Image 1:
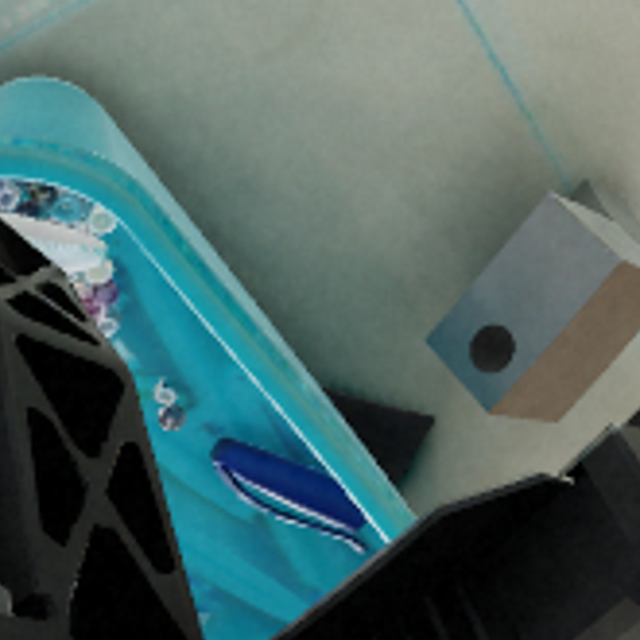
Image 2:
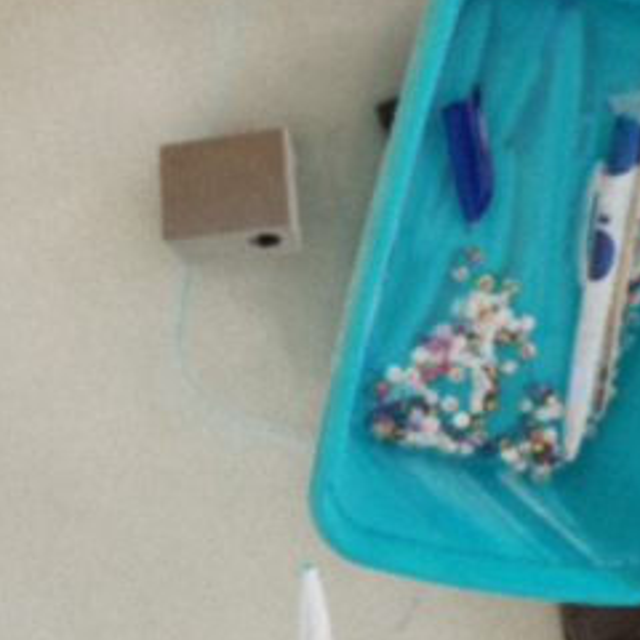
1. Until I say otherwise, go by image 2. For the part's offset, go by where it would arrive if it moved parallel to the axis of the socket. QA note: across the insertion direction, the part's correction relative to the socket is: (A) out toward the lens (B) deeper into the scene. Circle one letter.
A

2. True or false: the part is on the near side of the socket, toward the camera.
False

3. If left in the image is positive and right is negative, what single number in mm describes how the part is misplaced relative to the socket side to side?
-5.7 mm

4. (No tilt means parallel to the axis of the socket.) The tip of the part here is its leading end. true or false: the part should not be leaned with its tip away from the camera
true

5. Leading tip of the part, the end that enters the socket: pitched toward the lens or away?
Away

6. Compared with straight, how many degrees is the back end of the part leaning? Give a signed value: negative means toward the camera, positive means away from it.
-12°
